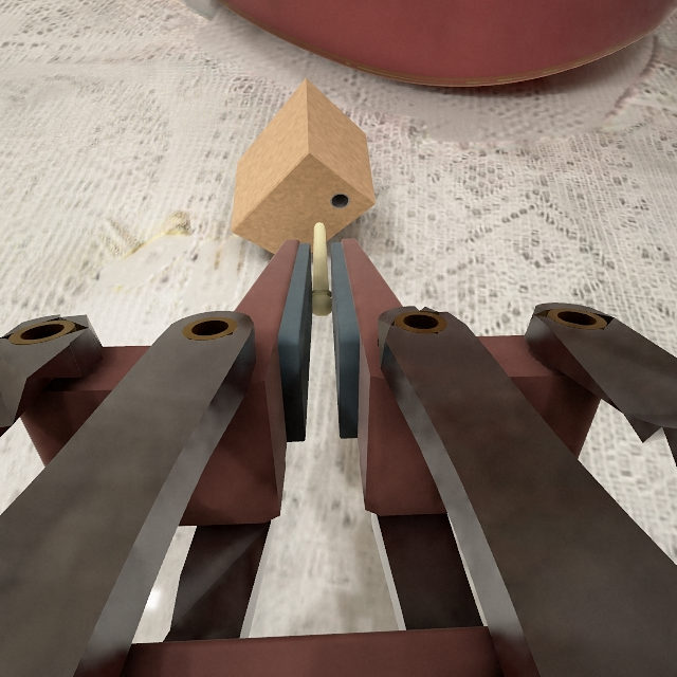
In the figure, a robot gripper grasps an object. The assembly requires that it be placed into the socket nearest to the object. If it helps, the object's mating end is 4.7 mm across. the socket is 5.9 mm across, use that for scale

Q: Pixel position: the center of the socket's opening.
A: [339, 201]
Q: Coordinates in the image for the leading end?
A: [319, 224]
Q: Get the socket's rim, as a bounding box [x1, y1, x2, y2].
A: [331, 194, 348, 207]
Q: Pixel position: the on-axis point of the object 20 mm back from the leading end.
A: [320, 283]
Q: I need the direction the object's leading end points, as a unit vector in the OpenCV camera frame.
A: [-0.03, -0.97, 0.23]
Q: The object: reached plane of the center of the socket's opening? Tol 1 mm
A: no
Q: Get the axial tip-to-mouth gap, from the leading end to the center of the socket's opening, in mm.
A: 15.6 mm
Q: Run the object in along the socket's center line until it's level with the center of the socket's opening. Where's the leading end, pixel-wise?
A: [317, 189]
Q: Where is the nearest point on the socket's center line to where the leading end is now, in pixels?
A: [342, 235]
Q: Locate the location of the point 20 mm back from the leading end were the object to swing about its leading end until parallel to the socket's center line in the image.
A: [321, 276]
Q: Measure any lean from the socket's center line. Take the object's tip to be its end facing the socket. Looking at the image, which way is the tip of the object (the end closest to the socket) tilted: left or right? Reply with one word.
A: right
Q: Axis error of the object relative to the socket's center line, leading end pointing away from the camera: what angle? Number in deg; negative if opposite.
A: -13
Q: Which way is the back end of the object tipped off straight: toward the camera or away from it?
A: The back end is tipped away from the camera.
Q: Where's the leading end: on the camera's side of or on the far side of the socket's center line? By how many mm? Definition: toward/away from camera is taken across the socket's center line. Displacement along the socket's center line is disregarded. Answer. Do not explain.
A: camera's side, 5.6 mm
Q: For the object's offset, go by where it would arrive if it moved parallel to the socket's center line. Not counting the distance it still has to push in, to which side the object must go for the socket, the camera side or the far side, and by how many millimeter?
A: To the far side, 5.6 mm.
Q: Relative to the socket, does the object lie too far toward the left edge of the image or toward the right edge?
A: It lies too far toward the left edge.
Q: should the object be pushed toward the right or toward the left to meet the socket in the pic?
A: toward the right
